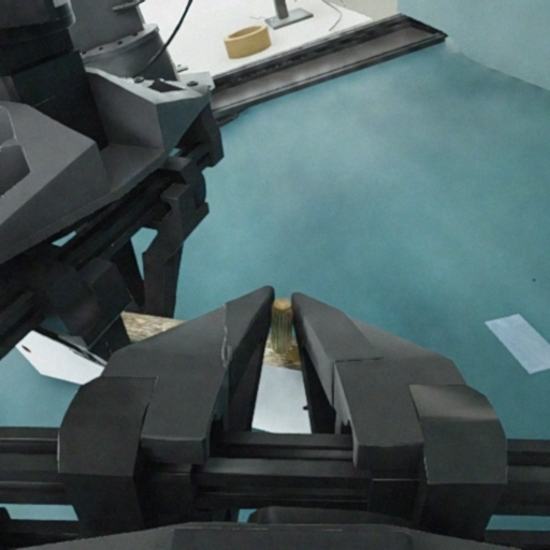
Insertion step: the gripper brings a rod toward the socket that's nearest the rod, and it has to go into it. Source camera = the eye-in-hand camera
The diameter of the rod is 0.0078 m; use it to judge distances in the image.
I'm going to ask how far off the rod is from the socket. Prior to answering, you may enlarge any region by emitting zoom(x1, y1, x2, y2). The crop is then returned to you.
zoom(220, 290, 330, 400)
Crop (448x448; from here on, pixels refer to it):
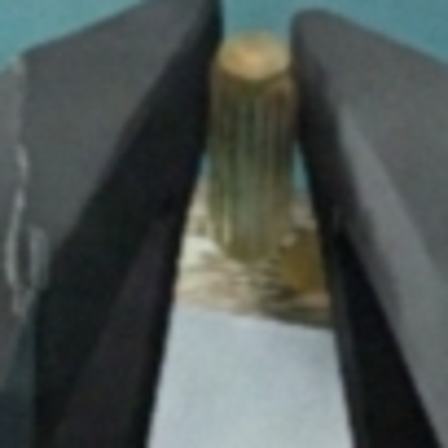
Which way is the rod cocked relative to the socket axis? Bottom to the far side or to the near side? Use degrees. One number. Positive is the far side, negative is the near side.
5.6
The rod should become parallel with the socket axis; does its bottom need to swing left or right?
right
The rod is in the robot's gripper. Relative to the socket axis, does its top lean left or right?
right
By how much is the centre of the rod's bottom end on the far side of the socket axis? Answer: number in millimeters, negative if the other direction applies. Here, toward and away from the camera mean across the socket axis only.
4
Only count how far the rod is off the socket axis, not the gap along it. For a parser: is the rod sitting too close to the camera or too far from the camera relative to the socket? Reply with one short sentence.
It is too far from the camera.
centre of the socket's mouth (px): [321, 259]
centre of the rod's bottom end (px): [248, 241]
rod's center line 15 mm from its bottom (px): [252, 131]
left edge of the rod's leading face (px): [211, 249]
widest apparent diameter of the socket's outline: 87 px
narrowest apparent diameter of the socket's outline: 64 px
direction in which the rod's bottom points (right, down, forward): [-0.02, 0.76, 0.65]
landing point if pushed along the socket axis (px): [252, 252]
